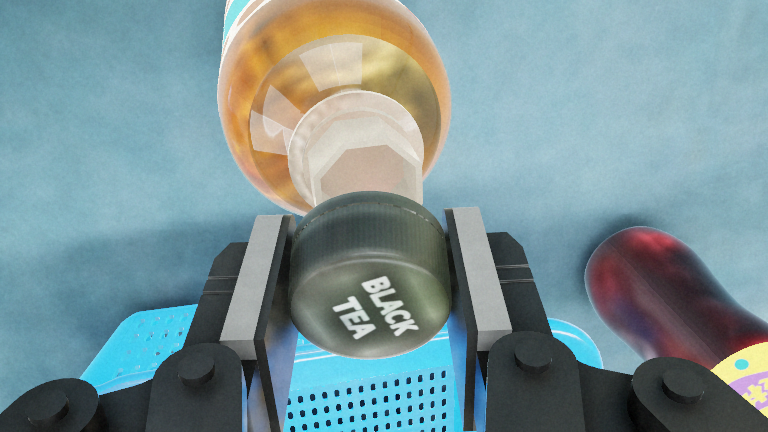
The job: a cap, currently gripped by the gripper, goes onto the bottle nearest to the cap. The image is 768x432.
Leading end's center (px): [369, 249]
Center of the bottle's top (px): [369, 190]
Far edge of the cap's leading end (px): [390, 297]
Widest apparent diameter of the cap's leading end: 154 px
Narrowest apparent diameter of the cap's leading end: 110 px
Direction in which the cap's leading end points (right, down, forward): [-0.03, -0.67, 0.75]
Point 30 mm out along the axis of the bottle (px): [399, 266]
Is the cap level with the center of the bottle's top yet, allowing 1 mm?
No
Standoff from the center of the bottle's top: 15.0 mm
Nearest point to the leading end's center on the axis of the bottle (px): [383, 224]
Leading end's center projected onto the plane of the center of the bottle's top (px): [357, 213]
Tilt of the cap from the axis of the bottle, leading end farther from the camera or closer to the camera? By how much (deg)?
Closer, 10°
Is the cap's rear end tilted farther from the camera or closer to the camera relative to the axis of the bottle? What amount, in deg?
Farther, 10°
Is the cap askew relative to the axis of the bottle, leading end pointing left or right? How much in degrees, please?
Right, 13°
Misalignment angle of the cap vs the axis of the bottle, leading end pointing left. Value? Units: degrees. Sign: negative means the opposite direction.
-13
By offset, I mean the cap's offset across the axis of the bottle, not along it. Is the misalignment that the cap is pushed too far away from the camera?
Yes
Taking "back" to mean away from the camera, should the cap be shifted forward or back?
forward
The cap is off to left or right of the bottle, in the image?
Left
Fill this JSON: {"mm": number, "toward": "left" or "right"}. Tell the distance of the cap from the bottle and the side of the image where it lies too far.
{"mm": 4.1, "toward": "left"}
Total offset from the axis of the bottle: 5.8 mm
